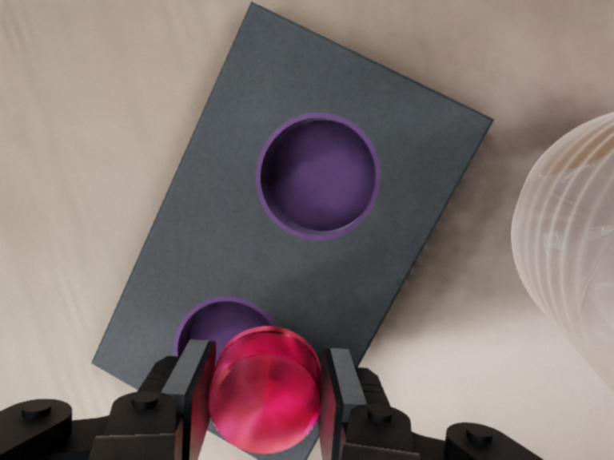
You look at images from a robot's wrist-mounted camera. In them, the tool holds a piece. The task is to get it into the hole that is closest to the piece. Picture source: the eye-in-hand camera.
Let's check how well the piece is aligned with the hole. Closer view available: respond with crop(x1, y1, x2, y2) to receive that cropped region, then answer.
crop(80, 90, 450, 460)
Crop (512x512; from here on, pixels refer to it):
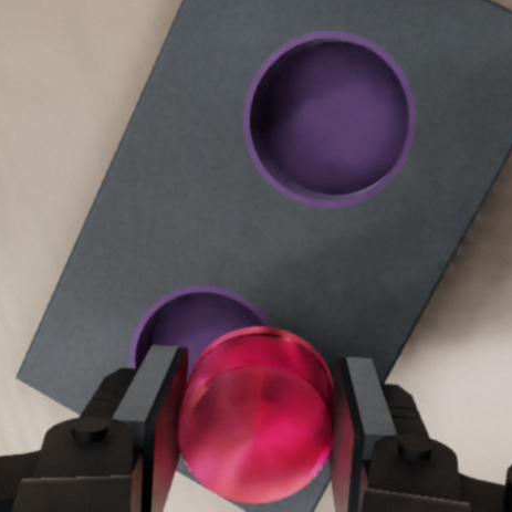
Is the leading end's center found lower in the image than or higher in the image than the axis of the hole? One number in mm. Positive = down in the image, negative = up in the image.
2
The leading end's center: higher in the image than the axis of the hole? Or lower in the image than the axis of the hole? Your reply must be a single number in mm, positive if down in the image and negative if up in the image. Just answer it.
2
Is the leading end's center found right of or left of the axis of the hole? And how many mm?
Right, 14 mm
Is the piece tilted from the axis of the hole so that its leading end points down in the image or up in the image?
Up
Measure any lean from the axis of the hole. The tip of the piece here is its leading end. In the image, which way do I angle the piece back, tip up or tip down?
Tip down
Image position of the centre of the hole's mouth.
[206, 366]
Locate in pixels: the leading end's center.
[260, 394]
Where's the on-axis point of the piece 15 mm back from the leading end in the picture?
[256, 433]
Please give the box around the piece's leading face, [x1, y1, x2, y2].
[186, 326, 333, 460]
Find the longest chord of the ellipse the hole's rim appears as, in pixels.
150 px
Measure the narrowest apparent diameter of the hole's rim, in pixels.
139 px
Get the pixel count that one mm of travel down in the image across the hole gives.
4.4
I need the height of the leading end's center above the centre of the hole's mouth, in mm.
9 mm
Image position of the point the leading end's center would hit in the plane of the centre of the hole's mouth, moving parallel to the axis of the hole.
[270, 379]
